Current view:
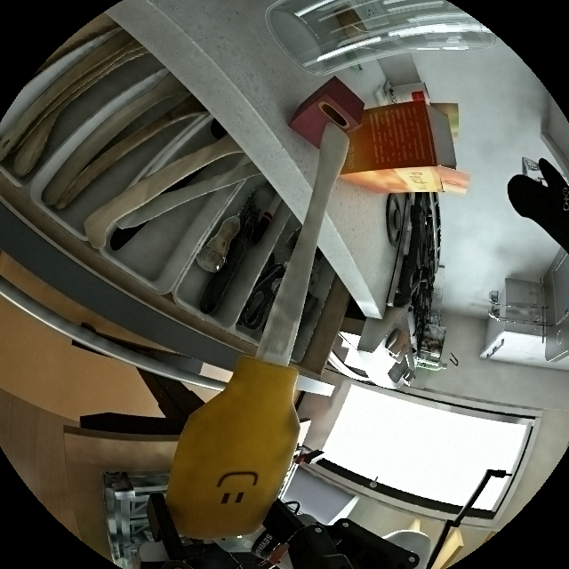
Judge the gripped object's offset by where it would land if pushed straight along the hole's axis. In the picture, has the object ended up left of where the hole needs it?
No
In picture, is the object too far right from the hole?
Yes
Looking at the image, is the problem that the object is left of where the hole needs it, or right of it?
It's right of it.
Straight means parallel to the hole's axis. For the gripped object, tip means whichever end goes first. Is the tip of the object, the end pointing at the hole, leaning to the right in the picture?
No
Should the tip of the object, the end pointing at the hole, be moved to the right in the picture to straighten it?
Yes
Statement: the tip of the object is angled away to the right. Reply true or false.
false
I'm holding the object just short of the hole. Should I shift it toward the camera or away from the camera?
I should shift it toward the camera.
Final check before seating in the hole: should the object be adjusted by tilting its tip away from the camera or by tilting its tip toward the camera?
It should be adjusted by tilting its tip 3° toward the camera.
